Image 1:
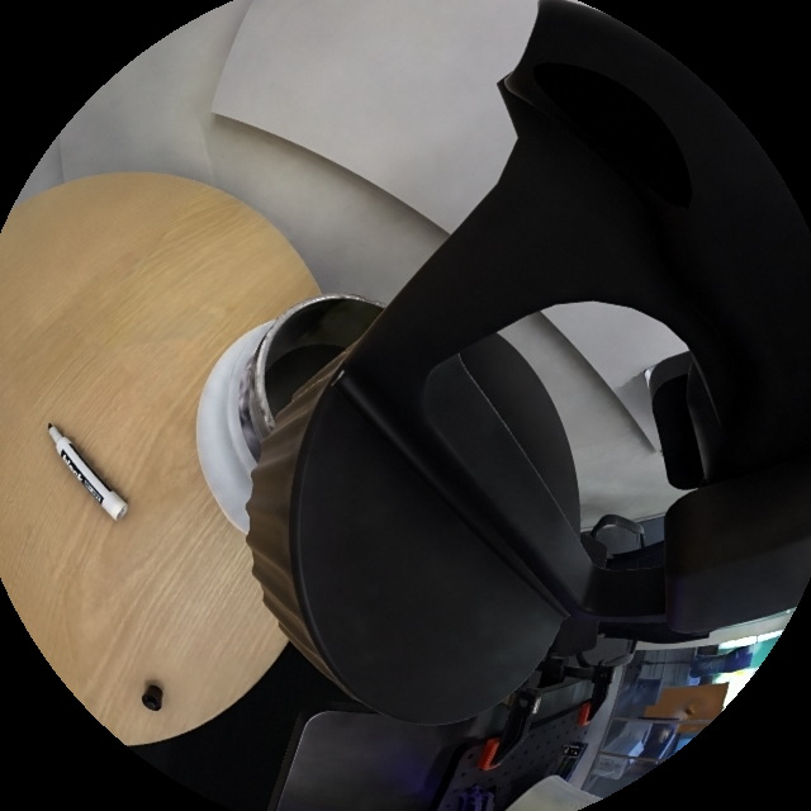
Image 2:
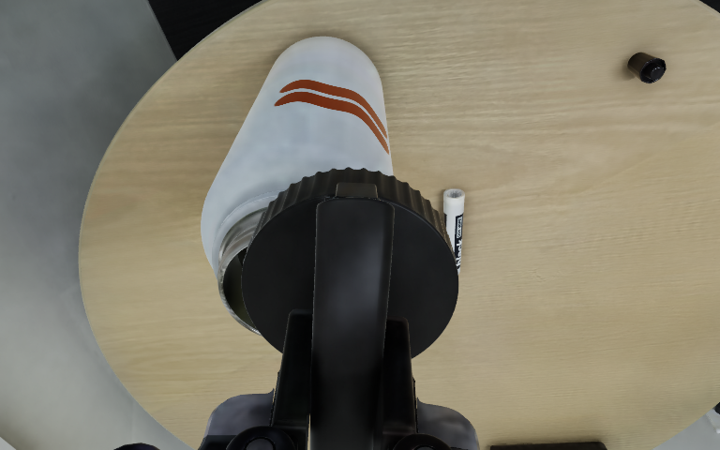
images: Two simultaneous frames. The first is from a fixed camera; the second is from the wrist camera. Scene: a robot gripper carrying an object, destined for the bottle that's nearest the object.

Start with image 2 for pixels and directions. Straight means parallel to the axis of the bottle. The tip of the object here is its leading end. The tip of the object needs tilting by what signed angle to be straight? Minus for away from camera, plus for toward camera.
+8°
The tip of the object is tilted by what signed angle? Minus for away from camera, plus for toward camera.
-8°
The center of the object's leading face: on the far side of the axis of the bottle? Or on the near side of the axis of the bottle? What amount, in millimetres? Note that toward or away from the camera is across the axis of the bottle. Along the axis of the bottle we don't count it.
near side, 26.9 mm
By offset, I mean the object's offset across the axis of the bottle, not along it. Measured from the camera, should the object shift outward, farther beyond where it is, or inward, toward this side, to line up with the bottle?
Outward
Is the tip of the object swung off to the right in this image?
Yes.
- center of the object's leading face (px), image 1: (424, 517)
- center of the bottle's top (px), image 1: (373, 381)
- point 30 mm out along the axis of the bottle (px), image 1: (450, 312)
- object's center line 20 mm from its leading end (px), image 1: (510, 514)
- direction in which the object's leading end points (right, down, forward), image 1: [-0.63, 0.27, 0.73]
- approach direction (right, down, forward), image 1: [-0.53, 0.36, 0.77]
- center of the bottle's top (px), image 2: (291, 293)
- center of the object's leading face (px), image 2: (351, 259)
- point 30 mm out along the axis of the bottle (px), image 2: (281, 353)
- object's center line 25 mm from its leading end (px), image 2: (349, 301)
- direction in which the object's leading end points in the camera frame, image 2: [0.01, -0.44, 0.90]
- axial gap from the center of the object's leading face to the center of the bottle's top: 9.4 mm
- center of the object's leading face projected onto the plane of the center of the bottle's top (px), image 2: (351, 243)
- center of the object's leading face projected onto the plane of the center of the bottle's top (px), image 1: (400, 520)
